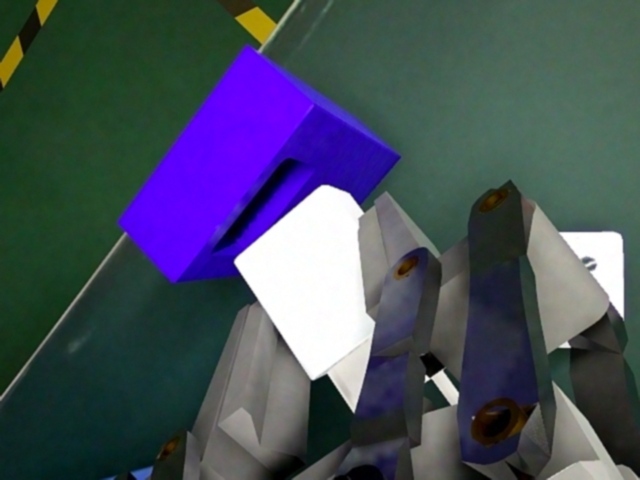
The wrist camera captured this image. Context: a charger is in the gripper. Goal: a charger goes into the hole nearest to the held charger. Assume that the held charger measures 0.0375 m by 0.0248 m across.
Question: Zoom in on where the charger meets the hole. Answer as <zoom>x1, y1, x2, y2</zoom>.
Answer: <zoom>170, 60, 440, 330</zoom>
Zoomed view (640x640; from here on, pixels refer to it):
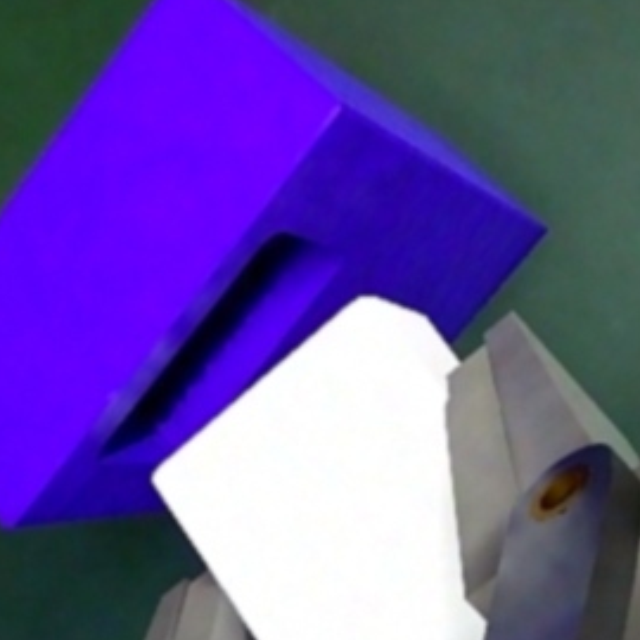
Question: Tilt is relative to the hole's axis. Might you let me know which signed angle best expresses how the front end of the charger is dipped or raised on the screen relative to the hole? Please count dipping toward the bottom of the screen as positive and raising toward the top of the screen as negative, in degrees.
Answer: -10°
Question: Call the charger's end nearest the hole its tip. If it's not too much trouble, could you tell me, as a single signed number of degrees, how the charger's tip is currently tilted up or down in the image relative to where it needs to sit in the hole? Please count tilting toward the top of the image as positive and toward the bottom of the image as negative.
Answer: +10°
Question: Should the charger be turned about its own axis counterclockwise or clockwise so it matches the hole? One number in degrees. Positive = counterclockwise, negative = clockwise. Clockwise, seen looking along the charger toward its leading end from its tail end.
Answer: 1
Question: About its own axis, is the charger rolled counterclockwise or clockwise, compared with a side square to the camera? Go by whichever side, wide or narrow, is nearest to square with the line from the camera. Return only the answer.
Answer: counterclockwise
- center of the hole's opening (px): x=224, y=355
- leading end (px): x=289, y=393
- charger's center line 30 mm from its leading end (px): x=421, y=580
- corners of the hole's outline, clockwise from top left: x=274, y=228, x=351, y=254, x=183, y=460, x=87, y=464
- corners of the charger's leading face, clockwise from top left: x=140, y=479, x=363, y=288, x=427, y=313, x=228, y=480
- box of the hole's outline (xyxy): [87, 228, 351, 464]
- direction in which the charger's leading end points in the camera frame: [-0.56, -0.79, 0.25]
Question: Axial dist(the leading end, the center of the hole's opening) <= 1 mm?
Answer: no
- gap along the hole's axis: 9.2 mm
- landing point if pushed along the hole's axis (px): x=242, y=347
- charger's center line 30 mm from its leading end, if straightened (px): x=452, y=552
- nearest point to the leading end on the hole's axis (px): x=272, y=401
